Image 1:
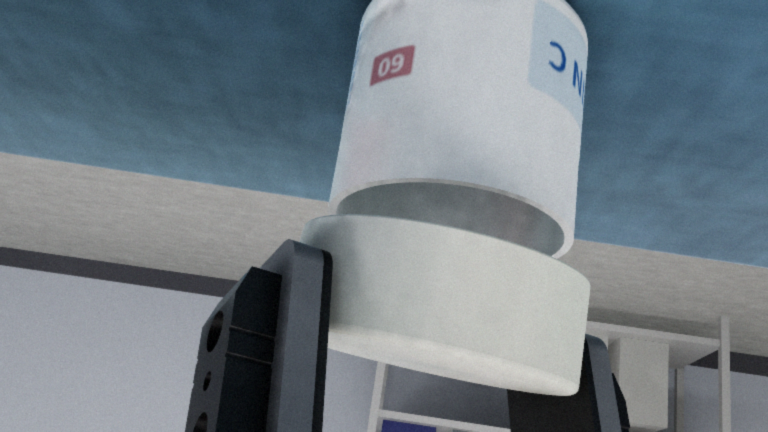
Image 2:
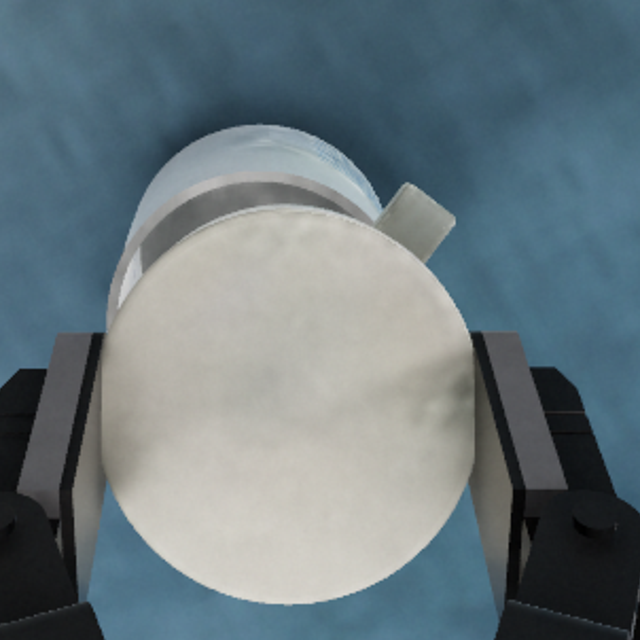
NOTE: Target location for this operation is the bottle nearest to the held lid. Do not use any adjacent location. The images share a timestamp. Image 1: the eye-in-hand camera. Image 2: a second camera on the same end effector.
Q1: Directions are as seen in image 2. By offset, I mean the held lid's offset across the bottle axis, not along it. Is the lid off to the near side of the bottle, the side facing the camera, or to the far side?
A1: far
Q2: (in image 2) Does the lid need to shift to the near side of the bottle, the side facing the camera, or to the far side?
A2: near
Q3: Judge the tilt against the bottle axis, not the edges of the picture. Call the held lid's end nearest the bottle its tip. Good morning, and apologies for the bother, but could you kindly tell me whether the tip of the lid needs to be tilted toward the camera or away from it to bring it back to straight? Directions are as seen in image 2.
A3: Toward
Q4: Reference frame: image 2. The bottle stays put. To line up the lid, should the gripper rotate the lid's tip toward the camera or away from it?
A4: Rotate the tip 8° toward the camera.
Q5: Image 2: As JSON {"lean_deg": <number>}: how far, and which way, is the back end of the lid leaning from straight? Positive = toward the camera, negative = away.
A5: {"lean_deg": 8}
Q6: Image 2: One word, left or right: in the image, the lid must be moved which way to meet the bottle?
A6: left
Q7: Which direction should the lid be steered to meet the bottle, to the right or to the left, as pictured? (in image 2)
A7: It should be steered to the left.
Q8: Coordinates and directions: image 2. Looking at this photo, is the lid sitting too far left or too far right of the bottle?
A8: It's sitting too far right.
